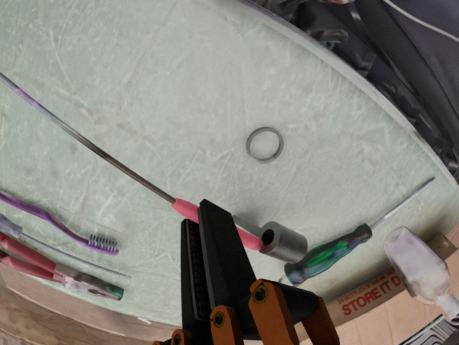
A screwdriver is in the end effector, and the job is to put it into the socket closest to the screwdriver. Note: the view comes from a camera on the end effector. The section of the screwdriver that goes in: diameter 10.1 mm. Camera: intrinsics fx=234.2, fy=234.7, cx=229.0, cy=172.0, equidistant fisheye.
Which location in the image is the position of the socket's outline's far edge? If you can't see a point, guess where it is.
(262, 235)
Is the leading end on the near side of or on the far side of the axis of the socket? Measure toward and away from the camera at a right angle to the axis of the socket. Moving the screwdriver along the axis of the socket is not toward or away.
far side
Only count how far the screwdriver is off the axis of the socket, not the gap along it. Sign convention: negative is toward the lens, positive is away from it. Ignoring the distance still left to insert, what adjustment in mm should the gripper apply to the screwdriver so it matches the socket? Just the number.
-3.3
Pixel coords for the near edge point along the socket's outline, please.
(273, 239)
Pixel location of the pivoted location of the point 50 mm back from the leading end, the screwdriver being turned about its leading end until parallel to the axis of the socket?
(200, 221)
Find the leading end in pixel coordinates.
(259, 245)
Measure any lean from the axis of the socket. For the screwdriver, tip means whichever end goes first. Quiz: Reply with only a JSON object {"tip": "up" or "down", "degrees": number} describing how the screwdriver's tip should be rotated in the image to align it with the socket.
{"tip": "up", "degrees": 3.8}
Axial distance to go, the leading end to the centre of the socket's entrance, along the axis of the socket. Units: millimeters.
1.0 mm
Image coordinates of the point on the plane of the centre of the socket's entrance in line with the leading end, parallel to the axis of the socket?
(260, 246)
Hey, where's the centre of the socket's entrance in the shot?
(267, 237)
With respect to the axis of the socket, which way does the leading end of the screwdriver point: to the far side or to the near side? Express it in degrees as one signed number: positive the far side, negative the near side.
4.9
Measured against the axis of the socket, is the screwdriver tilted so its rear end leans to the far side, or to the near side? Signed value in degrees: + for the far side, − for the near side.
-4.9
